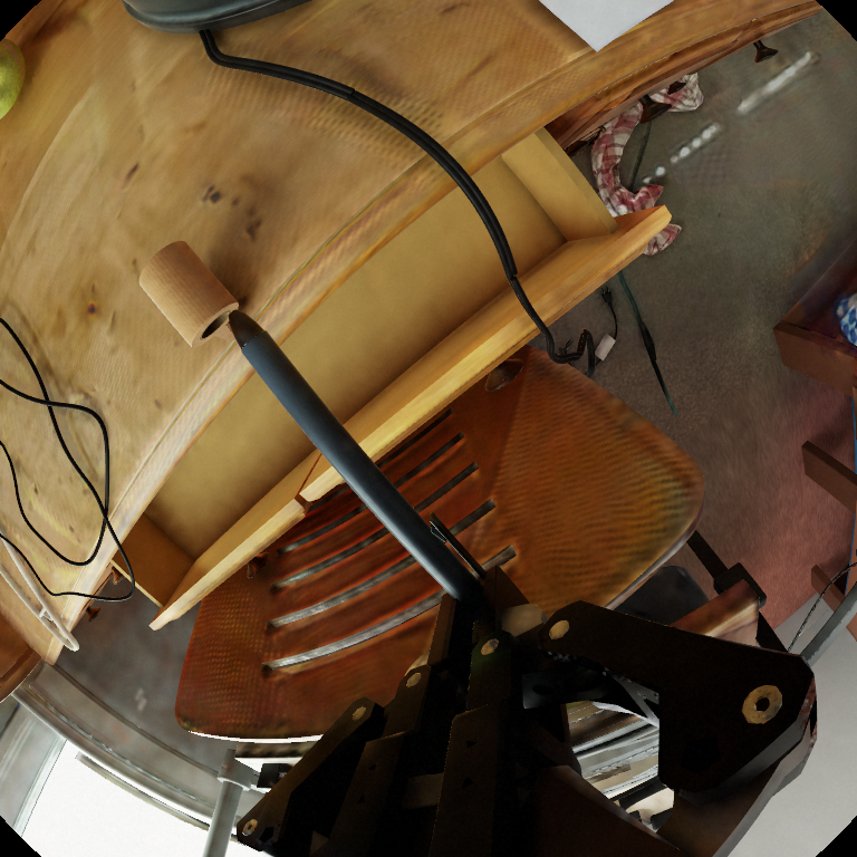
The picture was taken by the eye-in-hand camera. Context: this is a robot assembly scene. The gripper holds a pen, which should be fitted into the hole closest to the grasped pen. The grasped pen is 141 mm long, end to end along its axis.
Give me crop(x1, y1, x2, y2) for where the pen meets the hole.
crop(180, 220, 350, 390)
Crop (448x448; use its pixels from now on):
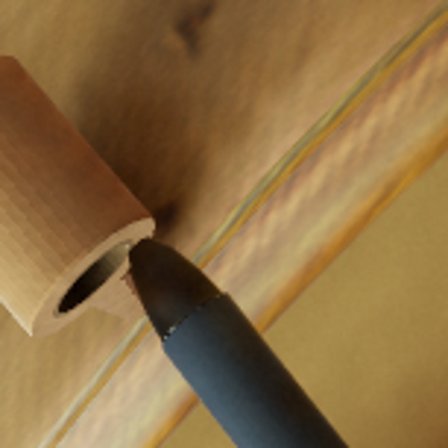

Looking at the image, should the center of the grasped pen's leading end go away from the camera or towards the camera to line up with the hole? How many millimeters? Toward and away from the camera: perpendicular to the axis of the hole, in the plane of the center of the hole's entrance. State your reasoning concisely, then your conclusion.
Leading end at (137, 244), hole at (93, 278)
Gap along the axis ≈ 2.4 mm
Pushed straight in, it lands at (125, 230)
Its miss has a component of 13.2 px towards the camera
Scale that way ≈ 2.02 px/mm
Offset = 13.2 / 2.02 = 6.5 mm
Answer: 6.5 mm away

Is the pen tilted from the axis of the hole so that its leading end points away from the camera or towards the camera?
away

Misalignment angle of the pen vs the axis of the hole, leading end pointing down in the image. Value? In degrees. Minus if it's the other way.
-5
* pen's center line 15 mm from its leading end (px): (207, 338)
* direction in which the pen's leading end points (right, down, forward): [-0.63, -0.77, -0.14]
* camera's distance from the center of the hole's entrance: 13.7 cm
